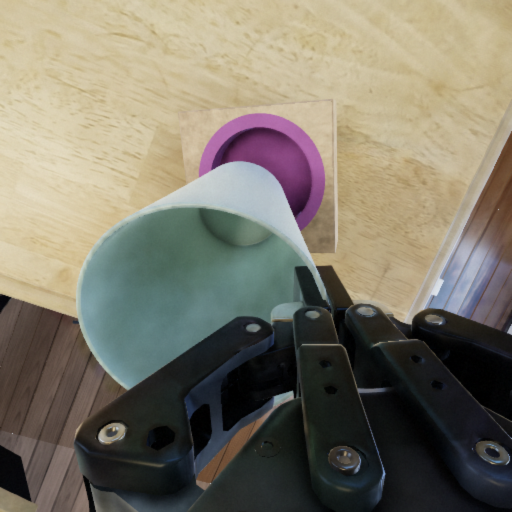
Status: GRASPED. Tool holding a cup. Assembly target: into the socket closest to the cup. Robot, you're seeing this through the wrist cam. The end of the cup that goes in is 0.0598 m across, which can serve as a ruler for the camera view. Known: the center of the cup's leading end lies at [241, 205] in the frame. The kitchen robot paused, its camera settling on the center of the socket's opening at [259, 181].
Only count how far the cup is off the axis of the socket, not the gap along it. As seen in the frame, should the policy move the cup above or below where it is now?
Above
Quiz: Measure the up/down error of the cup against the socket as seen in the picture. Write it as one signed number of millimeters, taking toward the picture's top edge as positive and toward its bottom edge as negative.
-14.3 mm
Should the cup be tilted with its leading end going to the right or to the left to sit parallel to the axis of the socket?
right
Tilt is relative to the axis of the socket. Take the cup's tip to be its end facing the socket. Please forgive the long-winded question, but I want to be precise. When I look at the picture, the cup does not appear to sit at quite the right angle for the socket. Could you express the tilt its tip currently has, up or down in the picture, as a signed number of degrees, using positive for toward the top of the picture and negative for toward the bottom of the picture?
+7°
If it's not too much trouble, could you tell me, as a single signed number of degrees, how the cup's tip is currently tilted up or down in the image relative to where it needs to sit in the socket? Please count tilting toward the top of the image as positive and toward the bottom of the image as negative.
+7°
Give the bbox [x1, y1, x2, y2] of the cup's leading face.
[197, 160, 286, 246]
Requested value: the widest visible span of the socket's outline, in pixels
105
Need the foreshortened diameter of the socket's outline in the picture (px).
100
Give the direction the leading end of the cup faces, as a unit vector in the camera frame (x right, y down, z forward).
[0.08, -0.43, 0.90]
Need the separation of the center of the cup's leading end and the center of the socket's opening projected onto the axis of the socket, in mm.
6.7
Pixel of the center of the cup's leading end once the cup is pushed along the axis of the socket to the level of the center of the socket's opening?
[244, 203]
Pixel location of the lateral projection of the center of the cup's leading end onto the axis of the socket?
[257, 183]
